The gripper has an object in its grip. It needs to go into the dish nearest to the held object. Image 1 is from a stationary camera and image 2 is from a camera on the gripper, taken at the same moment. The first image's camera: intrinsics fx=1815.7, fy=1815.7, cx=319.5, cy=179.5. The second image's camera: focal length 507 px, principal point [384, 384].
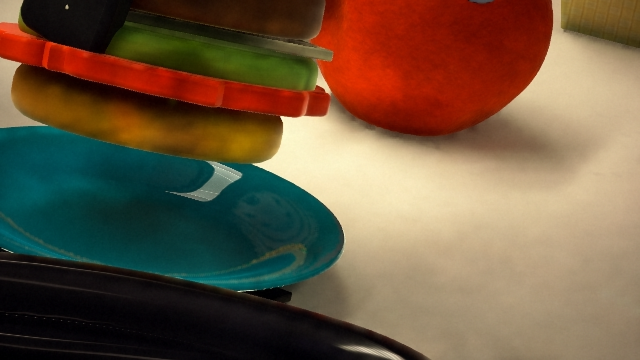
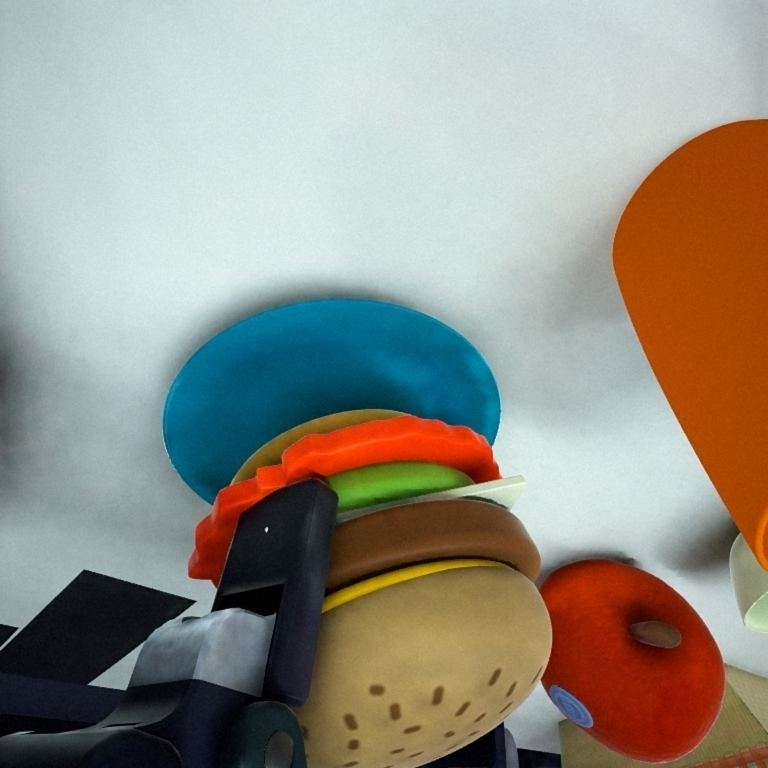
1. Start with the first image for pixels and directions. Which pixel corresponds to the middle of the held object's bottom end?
[142, 136]
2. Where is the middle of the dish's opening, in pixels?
[136, 198]
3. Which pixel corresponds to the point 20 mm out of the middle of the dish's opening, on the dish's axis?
[151, 116]
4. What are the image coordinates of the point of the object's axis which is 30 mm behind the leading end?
[168, 6]
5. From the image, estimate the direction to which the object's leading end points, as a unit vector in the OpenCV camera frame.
[-0.21, 0.97, 0.13]
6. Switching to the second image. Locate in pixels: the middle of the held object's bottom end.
[340, 479]
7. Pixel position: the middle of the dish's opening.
[338, 441]
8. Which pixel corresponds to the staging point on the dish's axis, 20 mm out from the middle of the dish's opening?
[343, 496]
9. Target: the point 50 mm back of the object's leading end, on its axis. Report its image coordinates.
[393, 673]
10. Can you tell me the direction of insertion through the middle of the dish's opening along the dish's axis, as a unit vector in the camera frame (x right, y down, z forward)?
[-0.13, -0.65, 0.75]
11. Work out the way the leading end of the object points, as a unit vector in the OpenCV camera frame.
[-0.28, -0.69, 0.67]
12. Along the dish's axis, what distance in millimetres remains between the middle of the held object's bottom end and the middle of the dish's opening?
15 mm
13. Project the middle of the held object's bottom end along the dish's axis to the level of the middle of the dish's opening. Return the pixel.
[337, 439]
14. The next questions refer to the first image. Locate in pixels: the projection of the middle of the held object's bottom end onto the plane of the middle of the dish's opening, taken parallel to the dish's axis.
[131, 198]
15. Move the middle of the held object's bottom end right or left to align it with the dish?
Right
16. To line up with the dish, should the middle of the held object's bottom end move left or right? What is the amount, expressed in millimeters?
Right, 1 mm
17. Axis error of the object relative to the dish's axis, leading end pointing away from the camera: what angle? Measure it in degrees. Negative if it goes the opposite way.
-10
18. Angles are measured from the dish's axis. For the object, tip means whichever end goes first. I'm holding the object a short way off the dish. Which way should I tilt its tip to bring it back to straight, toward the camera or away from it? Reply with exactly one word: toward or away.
away
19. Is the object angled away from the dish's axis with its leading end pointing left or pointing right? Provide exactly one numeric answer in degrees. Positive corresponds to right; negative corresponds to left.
-1
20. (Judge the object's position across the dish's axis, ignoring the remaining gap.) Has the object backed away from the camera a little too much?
No
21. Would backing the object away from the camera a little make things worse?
No
